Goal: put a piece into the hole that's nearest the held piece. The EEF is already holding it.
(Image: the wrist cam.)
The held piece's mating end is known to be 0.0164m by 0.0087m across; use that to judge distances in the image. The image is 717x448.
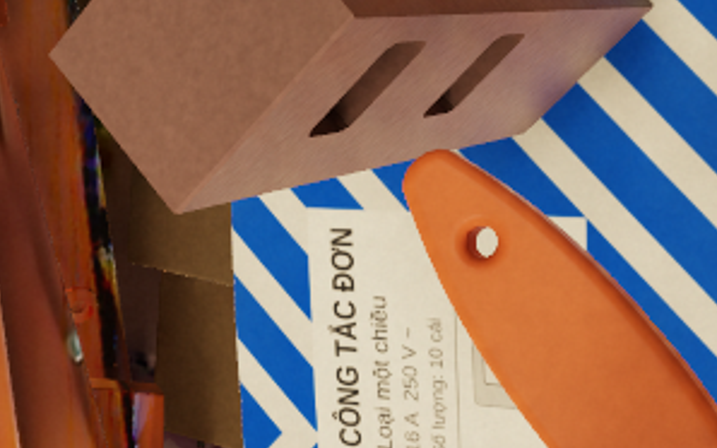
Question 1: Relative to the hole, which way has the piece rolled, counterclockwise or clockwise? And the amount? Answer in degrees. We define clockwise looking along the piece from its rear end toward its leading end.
14.9° clockwise
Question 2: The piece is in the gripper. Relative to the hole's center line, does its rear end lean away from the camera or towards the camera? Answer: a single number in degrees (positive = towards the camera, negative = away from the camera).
0.4
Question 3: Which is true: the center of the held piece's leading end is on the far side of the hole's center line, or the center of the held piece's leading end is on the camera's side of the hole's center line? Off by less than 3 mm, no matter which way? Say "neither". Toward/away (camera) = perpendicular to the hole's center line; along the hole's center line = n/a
neither
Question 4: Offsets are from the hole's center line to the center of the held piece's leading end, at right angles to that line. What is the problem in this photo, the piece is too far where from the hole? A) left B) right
A
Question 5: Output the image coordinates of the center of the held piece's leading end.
[420, 159]
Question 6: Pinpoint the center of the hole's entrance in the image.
[367, 89]
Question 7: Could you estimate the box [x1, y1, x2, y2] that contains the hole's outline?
[303, 40, 431, 138]
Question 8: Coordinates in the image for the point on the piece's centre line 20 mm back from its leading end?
[506, 267]
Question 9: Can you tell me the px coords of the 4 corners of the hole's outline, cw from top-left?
[391, 42], [431, 40], [345, 131], [303, 138]
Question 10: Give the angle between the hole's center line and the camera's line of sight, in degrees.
73.8
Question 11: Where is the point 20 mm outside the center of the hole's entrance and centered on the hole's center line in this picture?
[453, 192]
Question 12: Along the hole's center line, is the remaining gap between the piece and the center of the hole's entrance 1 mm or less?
no
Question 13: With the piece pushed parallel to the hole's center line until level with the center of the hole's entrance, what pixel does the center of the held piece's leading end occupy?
[362, 89]
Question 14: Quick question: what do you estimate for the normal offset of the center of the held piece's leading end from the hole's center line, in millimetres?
1.8
